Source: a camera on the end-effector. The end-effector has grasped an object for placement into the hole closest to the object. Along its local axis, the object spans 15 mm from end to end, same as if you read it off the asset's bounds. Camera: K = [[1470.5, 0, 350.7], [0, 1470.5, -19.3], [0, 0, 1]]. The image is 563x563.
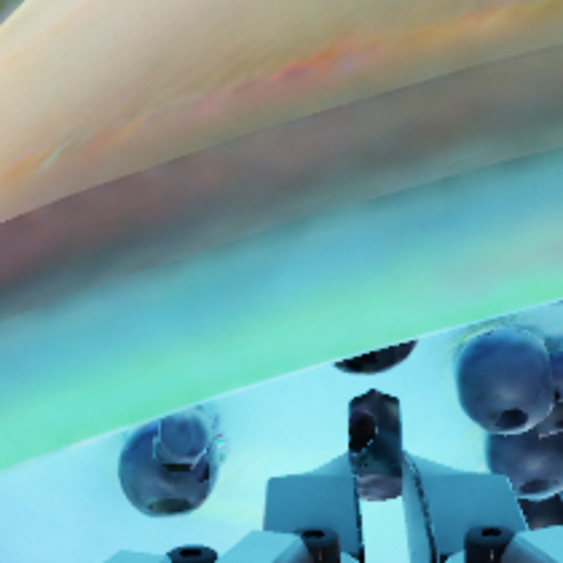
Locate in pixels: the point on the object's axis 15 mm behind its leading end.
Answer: (377, 485)
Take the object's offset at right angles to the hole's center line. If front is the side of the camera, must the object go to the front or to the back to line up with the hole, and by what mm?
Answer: To the front, 5.2 mm.
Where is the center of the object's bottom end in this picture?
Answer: (373, 392)
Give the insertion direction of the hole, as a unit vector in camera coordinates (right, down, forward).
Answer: [-0.12, -0.73, 0.68]
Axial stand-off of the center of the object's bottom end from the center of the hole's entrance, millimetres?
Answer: 3.2 mm
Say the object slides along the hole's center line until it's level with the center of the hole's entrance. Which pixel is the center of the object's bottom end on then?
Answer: (370, 373)
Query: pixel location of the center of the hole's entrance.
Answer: (370, 356)
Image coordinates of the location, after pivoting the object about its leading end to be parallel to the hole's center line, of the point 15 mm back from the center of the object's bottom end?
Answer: (386, 485)
